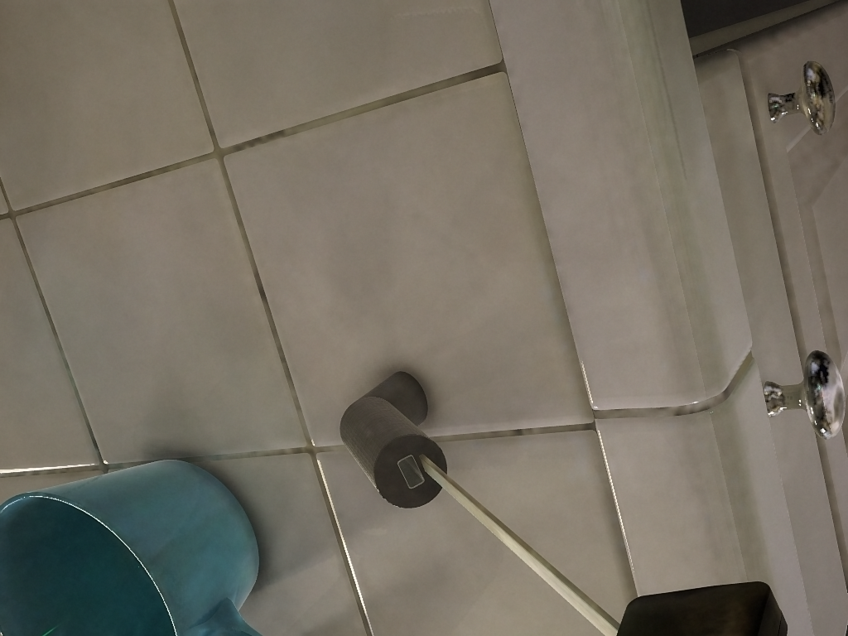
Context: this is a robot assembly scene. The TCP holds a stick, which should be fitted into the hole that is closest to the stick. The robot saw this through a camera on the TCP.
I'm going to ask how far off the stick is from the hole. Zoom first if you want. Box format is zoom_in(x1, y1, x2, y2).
zoom_in(370, 400, 470, 500)
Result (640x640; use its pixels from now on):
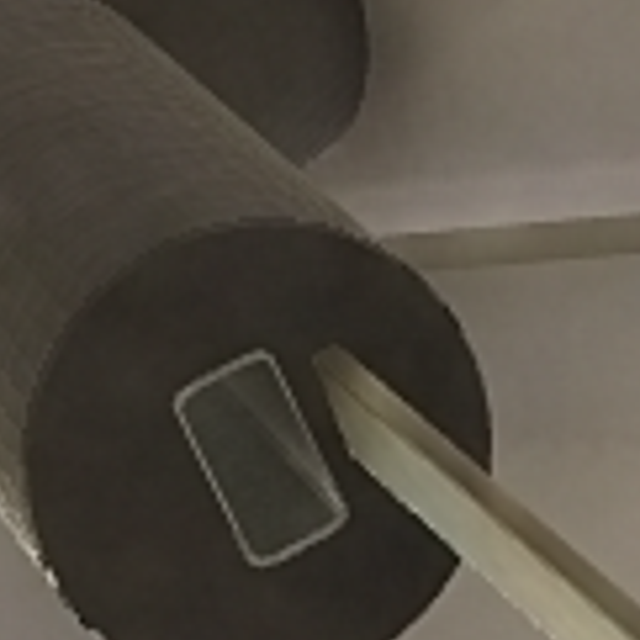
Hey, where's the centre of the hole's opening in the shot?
(260, 459)
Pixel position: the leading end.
(345, 400)
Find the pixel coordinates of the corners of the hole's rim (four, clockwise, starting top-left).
(175, 401), (266, 353), (345, 516), (255, 564)
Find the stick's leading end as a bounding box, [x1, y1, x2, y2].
[310, 341, 380, 459]
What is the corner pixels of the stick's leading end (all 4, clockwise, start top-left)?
(310, 355), (338, 341), (380, 446), (352, 459)
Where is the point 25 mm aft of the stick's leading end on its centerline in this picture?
(537, 571)
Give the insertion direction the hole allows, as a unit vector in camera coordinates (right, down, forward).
[-0.23, -0.09, 0.97]
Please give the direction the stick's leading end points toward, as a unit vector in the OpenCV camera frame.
[-0.29, -0.12, 0.95]
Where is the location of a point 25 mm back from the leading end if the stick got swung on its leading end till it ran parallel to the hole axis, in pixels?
(497, 552)
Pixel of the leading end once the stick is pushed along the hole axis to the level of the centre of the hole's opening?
(336, 391)
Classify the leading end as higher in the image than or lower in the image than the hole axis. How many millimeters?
Higher, 2.7 mm
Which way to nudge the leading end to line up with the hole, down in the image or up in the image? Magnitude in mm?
Down, 2.7 mm
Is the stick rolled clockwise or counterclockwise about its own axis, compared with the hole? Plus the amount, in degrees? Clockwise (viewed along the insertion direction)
Clockwise, 3°
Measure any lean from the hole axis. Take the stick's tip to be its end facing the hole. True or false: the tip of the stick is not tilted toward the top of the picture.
False
